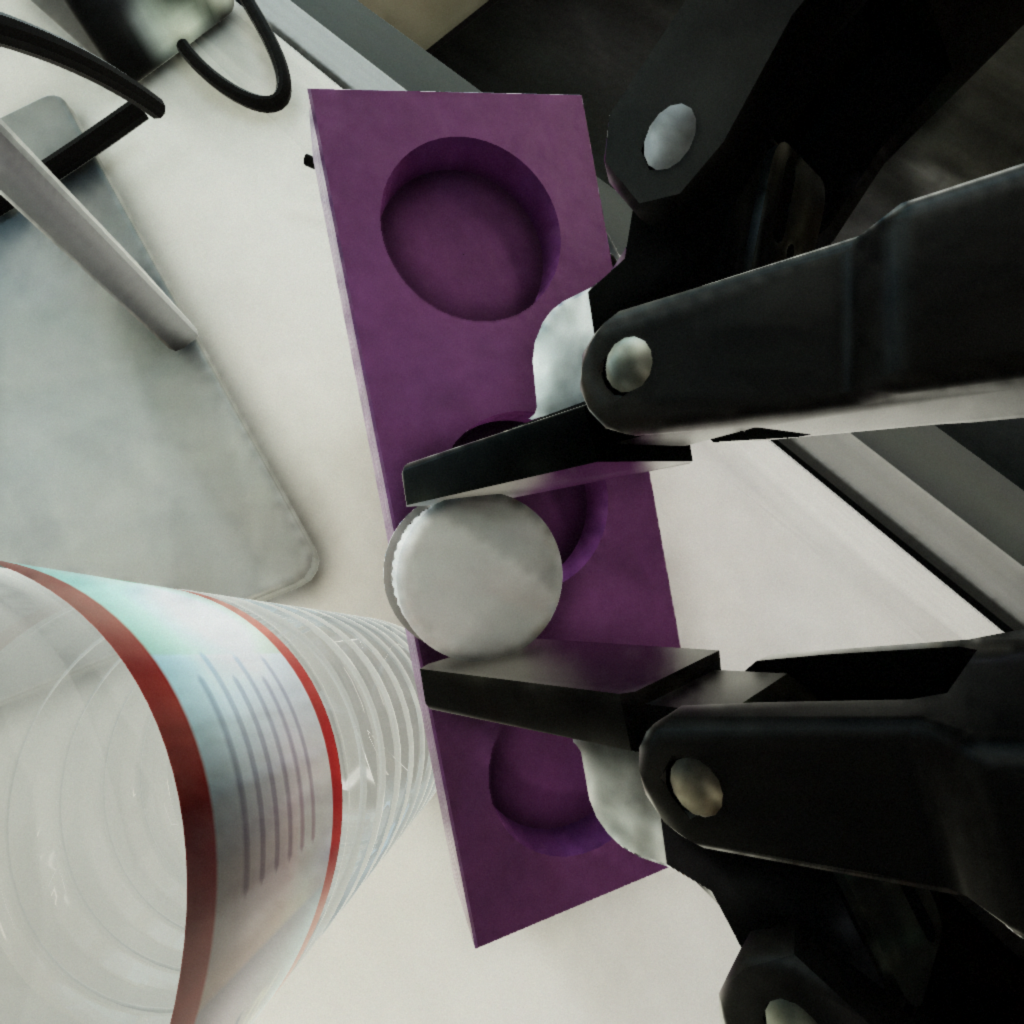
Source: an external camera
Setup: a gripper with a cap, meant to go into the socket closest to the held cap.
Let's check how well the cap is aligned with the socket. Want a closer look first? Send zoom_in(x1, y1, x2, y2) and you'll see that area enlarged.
zoom_in(110, 290, 650, 830)
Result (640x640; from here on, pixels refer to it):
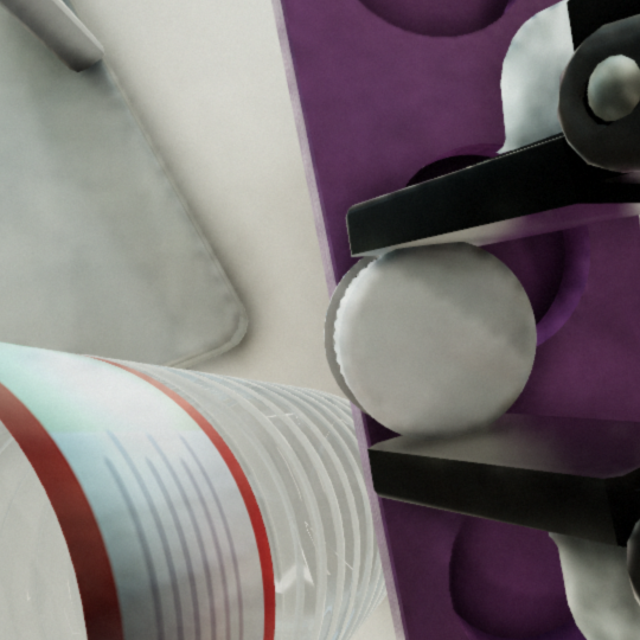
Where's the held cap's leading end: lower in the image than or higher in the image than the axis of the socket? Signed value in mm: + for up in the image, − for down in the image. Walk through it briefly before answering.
Leading end at (418, 332), socket at (492, 250)
Gap along the axis ≈ 0.5 mm
Pushed straight in, it lands at (417, 332)
Its miss has a component of 81.0 px down in the image
Scale that way ≈ 6.65 px/mm
Offset = 81.0 / 6.65 = 12.2 mm
Final answer: -12.2
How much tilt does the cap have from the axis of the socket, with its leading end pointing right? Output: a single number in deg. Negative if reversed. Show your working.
Leading end at (418, 332)
10 mm back along its center line: (432, 336)
If it were straight, that would be at (433, 338)
The difference has a component of 0.8 px left
At about 7.36 px/mm, that's 0.8 / 7.36 = 0.1 mm
Its back end leans asin(0.1 / 10) = 1° that way, so its leading end points right
Final answer: 1
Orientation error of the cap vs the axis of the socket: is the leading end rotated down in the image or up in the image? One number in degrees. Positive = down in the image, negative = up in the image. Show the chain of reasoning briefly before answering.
Leading end at (418, 332)
10 mm back along its center line: (432, 336)
If it were straight, that would be at (433, 338)
The difference has a component of 1.8 px up in the image
At about 7.55 px/mm, that's 1.8 / 7.55 = 0.2 mm
Its back end leans asin(0.2 / 10) = 1° that way, so its leading end points down in the image
Final answer: 1
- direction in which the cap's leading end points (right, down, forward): [-0.27, 0.04, 0.96]
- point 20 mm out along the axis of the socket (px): (541, 244)
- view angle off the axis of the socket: 18°
